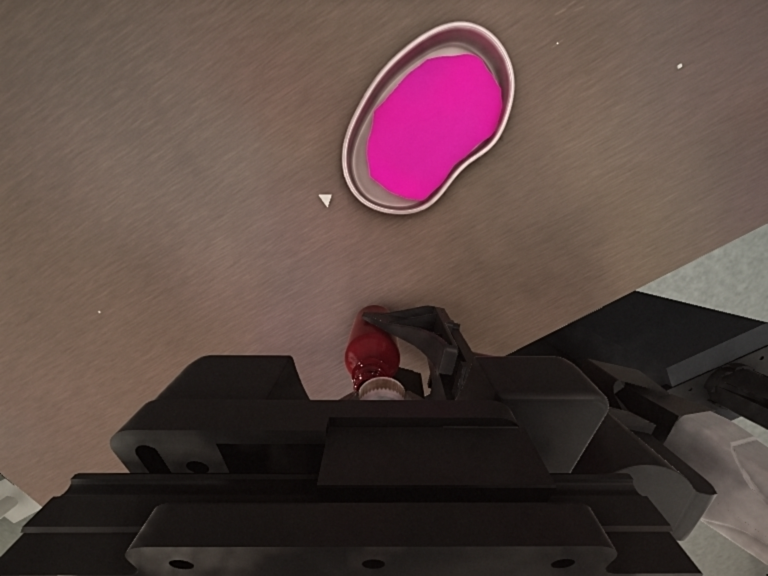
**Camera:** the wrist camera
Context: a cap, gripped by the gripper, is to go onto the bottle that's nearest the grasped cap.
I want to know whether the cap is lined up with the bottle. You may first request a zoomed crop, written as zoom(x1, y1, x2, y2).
zoom(300, 310, 430, 440)
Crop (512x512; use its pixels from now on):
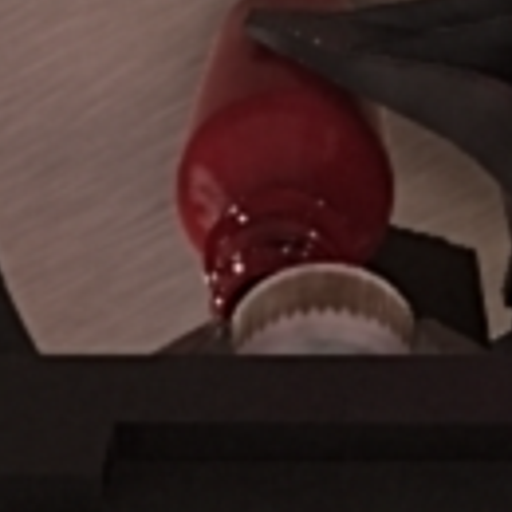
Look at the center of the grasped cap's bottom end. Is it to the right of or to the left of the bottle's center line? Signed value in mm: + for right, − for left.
+8.0
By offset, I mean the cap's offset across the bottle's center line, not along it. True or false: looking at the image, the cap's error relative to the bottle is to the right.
True
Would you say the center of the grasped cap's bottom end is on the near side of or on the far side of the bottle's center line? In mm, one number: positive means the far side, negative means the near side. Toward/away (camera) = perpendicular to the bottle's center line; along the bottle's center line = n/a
-17.3
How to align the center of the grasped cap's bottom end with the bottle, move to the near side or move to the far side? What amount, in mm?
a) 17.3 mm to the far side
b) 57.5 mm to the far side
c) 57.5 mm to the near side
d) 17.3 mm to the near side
a
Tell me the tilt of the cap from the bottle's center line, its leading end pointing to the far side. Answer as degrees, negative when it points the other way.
-5
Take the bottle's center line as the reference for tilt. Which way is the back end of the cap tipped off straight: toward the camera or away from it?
The back end is tipped away from the camera.
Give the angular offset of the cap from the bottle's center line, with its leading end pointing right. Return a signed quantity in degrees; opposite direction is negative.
-1
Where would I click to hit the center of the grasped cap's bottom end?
[322, 340]
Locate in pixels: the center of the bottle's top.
[277, 321]
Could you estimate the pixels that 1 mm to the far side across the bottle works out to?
4.5
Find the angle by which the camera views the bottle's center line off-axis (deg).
37
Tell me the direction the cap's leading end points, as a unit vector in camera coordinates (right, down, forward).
[-0.02, -0.32, 0.95]
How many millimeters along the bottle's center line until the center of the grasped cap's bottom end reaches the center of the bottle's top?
27.9 mm
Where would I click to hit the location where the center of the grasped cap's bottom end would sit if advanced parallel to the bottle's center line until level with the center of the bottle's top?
[321, 242]
